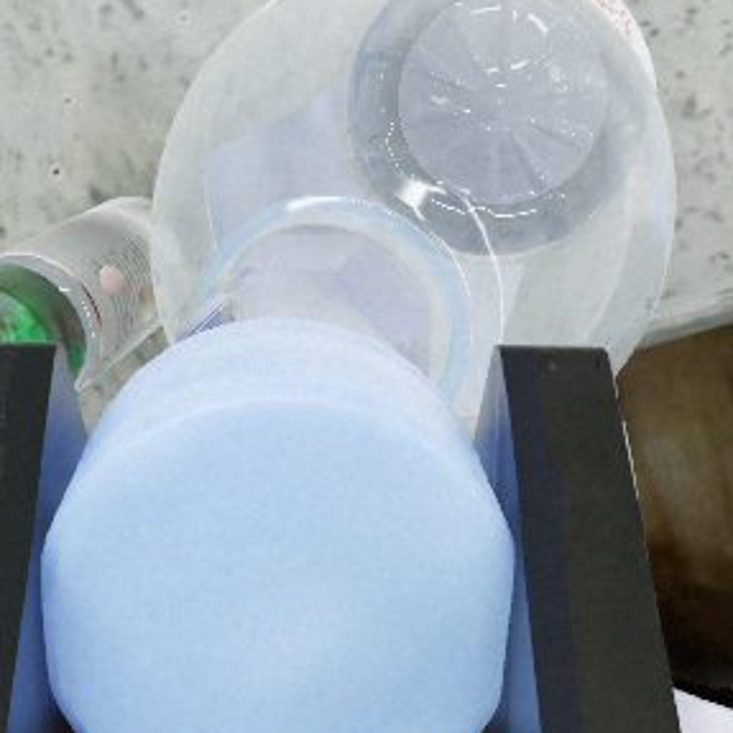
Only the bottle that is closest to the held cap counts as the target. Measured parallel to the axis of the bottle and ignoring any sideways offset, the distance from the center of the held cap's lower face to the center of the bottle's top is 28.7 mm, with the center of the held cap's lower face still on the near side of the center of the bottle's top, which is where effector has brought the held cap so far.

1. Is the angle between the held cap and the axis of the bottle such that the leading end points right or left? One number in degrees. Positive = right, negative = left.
-14
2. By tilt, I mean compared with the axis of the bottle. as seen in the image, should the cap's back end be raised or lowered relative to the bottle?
it should be lowered.
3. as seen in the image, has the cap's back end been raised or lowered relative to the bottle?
it's been raised.
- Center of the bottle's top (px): (291, 385)
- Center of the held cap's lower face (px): (279, 516)
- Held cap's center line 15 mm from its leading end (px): (280, 602)
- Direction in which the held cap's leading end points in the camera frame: [-0.02, -0.29, 0.96]
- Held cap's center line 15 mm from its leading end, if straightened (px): (220, 618)
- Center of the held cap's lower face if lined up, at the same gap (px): (200, 509)
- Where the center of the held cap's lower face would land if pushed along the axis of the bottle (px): (354, 389)
